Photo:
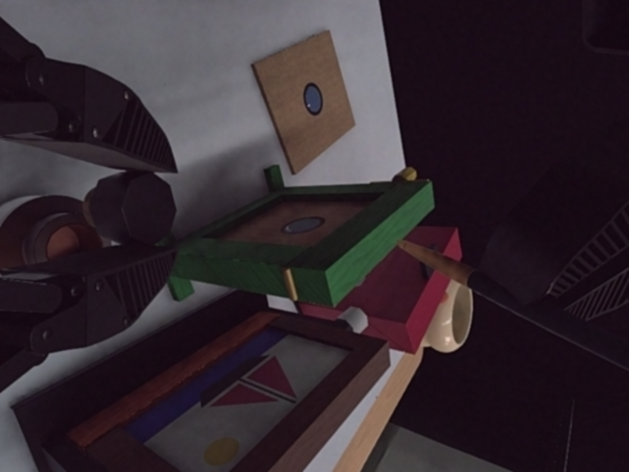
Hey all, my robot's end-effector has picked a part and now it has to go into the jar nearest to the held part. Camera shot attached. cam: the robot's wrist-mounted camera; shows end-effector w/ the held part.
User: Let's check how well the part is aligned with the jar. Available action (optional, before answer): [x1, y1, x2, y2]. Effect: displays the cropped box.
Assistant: [0, 140, 220, 360]
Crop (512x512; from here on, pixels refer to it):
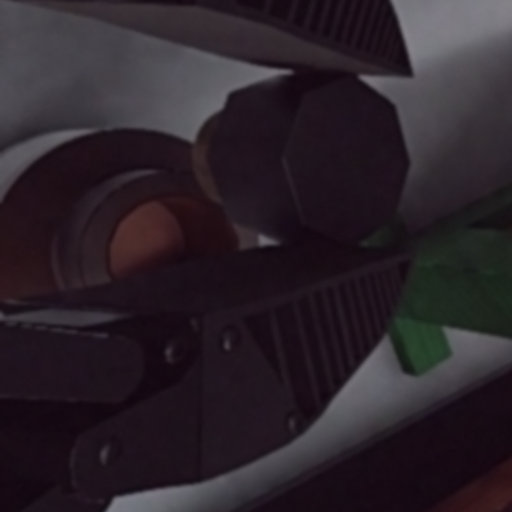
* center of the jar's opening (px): (176, 254)
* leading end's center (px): (235, 157)
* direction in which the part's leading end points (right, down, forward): [-0.94, -0.05, 0.35]
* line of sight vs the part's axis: 41°
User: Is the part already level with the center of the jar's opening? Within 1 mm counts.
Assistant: no
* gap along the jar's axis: 17.1 mm
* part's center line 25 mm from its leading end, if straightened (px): (299, 157)
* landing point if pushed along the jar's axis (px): (196, 157)
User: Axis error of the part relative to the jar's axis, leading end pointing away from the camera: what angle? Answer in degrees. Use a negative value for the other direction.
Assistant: -17
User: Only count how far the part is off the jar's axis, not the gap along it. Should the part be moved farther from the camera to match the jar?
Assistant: No
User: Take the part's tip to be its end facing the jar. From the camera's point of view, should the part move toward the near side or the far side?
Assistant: Toward the near side.
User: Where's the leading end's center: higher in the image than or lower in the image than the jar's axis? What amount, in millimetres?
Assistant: higher, 20.2 mm
